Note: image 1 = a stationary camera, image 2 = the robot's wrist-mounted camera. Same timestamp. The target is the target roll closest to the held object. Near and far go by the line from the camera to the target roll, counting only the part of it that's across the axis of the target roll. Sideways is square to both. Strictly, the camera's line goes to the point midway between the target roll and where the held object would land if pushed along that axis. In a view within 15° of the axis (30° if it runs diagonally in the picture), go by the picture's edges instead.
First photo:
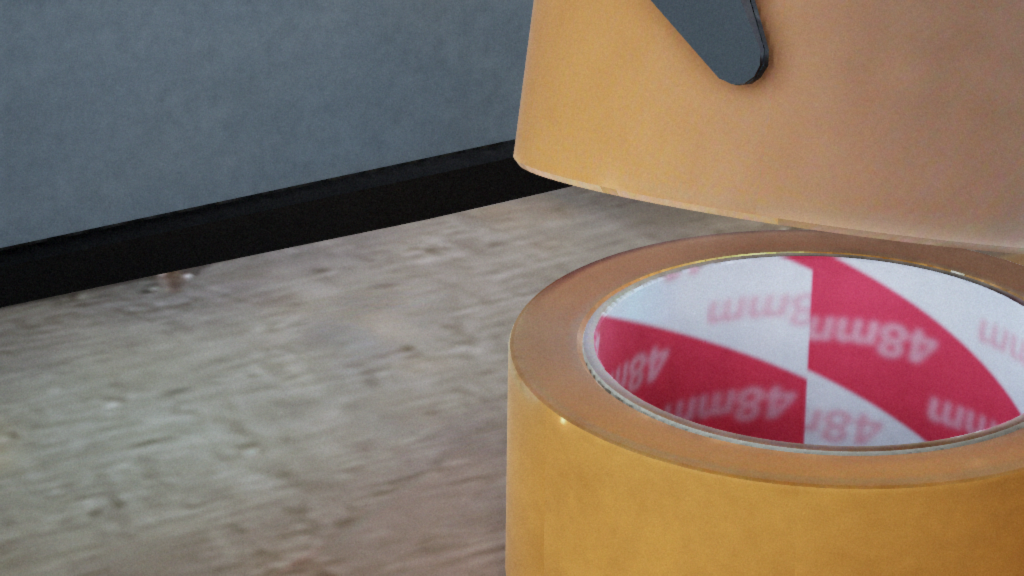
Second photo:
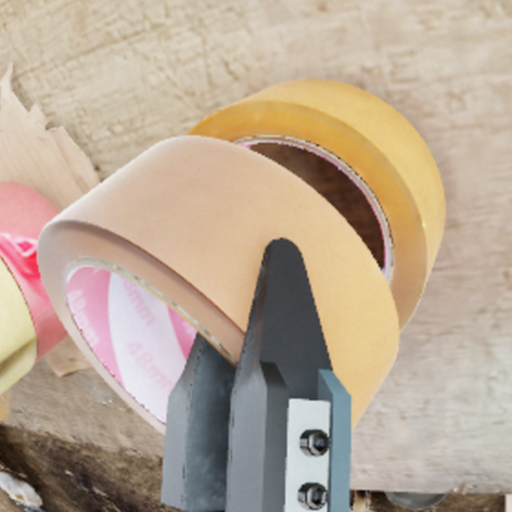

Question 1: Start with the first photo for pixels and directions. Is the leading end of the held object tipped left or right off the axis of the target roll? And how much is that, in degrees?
left, 5°

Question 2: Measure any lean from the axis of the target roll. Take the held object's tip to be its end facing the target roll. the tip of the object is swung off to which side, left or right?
left

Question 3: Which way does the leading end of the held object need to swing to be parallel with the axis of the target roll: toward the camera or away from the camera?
away

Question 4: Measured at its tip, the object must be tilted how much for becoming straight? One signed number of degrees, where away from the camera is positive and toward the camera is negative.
+17°
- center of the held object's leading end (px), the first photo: [834, 204]
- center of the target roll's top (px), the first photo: [827, 344]
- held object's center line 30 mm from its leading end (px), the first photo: [861, 18]
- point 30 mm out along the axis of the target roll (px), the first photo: [837, 172]
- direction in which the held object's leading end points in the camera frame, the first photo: [-0.13, 0.98, 0.12]
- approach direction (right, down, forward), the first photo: [-0.01, 0.92, 0.39]
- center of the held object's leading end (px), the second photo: [249, 280]
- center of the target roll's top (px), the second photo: [280, 246]
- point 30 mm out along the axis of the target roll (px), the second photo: [241, 287]
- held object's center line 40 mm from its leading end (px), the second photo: [168, 367]
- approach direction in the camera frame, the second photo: [0.39, -0.37, 0.84]
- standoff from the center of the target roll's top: 24.2 mm
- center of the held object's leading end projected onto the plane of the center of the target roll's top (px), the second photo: [279, 248]
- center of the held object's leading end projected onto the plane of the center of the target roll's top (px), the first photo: [827, 343]

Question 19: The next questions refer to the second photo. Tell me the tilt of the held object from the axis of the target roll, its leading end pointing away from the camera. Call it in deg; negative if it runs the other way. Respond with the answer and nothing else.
-17

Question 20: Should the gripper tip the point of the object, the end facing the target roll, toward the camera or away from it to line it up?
Away from it

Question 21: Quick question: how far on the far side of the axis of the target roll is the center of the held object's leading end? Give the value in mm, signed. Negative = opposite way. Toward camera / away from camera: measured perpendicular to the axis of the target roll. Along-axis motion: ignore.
0.7

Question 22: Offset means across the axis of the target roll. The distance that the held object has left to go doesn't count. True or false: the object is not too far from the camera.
False
